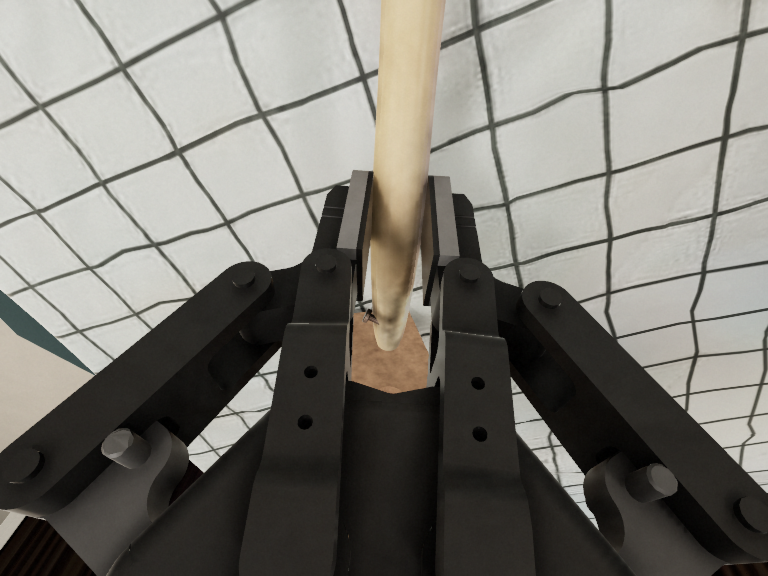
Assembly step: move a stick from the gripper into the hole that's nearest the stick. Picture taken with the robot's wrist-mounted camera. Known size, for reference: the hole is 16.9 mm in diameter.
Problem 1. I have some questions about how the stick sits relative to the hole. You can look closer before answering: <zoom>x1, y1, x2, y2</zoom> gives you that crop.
<zoom>280, 190, 510, 420</zoom>
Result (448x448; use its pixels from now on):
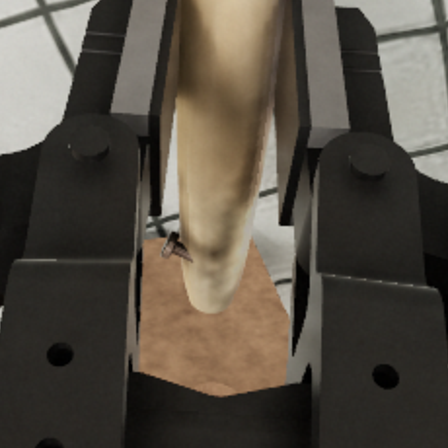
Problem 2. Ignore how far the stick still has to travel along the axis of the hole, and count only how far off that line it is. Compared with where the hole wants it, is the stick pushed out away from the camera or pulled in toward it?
Pushed out
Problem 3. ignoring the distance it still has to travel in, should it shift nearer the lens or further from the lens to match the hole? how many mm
nearer the lens, 8 mm
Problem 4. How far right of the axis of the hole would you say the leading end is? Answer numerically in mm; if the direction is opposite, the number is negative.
-3
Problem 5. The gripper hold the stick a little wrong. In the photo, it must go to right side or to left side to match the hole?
Right side
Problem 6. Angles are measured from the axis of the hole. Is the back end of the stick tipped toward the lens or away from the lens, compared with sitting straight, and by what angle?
Toward the lens, 2.5°
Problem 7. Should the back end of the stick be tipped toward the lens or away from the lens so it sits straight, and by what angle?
Away from the lens, 2.5°
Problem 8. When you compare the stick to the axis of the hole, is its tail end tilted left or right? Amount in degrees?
Left, 0.8 deg
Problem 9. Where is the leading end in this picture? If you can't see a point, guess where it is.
(210, 296)
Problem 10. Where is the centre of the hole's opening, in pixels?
(212, 410)
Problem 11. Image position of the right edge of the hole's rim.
(247, 414)
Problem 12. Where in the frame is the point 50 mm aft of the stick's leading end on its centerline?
(224, 115)
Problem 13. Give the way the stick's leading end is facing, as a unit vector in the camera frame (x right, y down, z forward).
[-0.04, 0.77, 0.64]
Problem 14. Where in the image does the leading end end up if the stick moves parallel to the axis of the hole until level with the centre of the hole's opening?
(202, 381)
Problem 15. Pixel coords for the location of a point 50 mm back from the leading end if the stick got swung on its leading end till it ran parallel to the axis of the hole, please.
(228, 109)
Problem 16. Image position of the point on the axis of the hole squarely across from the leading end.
(222, 325)
